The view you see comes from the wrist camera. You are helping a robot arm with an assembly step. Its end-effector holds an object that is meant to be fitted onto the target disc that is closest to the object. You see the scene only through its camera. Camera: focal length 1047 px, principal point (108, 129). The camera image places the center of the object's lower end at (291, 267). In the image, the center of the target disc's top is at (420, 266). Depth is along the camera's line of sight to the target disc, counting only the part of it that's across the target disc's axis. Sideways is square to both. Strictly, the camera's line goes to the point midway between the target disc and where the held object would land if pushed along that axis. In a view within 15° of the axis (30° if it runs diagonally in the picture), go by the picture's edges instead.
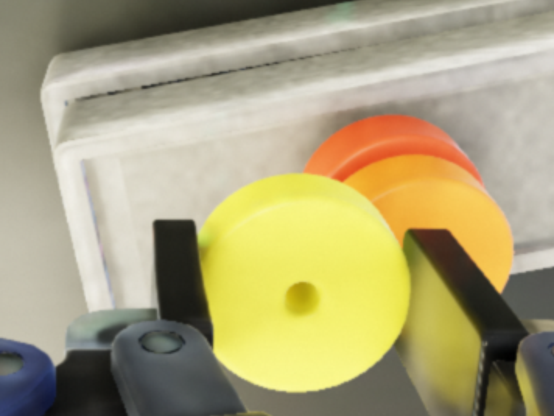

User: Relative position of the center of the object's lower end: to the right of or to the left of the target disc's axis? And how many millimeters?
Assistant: 19.6 mm left
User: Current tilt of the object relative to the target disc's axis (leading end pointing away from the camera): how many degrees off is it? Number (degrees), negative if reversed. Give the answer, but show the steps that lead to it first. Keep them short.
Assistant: If it were straight, the object would be seen about 32° from end-on
It's seen about 27° from end-on
Its tail end leans 32 - 27 = 5° nearer to the camera, so its leading end points further from the camera
Answer: 5
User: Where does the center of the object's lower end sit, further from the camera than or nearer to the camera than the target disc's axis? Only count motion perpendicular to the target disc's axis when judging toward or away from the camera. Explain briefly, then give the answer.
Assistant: Leading end at (291, 267), target disc at (420, 266)
Gap along the axis ≈ 9.6 mm
Pushed straight on, it lands at (281, 238)
Its miss has a component of 81.8 px nearer to the camera
Scale that way ≈ 4.88 px/mm
Offset = 81.8 / 4.88 = 16.8 mm
Answer: Nearer
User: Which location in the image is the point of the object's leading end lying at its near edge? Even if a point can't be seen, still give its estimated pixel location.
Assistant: (248, 181)
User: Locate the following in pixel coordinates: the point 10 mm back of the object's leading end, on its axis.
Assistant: (301, 295)
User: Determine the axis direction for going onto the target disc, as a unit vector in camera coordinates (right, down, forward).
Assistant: [-0.03, -0.39, 0.92]
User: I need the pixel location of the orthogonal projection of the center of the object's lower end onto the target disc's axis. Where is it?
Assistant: (437, 296)
